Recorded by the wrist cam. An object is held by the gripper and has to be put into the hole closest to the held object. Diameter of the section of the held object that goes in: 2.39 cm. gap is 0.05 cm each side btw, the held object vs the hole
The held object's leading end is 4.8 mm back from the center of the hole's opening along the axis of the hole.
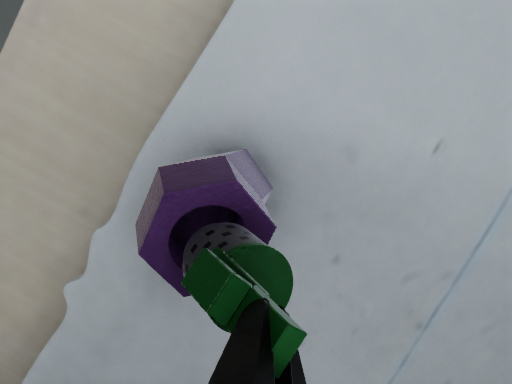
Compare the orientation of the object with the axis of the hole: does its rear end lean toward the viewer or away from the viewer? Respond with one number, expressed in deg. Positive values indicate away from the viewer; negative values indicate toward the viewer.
-7

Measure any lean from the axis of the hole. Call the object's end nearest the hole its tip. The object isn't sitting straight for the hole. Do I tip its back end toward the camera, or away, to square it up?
Away

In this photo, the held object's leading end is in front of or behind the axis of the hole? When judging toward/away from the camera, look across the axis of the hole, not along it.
behind

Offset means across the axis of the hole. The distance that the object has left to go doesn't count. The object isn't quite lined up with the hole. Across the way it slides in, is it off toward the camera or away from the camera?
away

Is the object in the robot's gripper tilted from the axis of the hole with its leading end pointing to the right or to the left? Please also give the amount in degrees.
left, 13 degrees
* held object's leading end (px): (214, 254)
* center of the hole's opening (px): (209, 241)
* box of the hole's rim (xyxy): [168, 205, 248, 276]
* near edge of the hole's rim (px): (198, 207)
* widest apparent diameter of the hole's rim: 82 px
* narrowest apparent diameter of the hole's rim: 69 px
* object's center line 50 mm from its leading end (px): (290, 330)
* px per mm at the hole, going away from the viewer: 2.8
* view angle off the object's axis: 29 degrees
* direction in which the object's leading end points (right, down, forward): [-0.40, -0.25, 0.88]
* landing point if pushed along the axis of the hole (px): (212, 246)
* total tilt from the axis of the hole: 14 degrees
